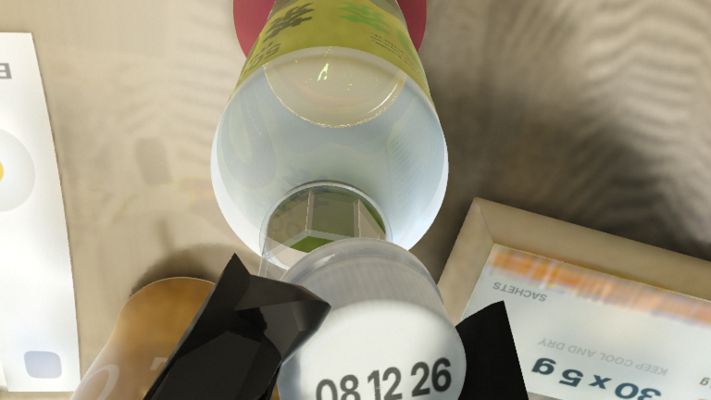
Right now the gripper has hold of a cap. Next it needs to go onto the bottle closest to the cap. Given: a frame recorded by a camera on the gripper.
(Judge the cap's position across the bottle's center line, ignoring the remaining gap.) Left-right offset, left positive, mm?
-5.9 mm
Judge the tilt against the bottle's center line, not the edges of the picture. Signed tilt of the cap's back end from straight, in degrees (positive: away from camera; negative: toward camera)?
-3°
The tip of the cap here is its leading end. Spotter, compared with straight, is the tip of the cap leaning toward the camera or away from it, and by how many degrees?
Away from the camera, 3°
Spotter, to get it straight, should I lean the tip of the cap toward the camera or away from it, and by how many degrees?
Toward the camera, 3°
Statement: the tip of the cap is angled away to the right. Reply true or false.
false
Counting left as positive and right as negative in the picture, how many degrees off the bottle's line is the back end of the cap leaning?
-10°
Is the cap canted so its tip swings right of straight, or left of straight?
Left
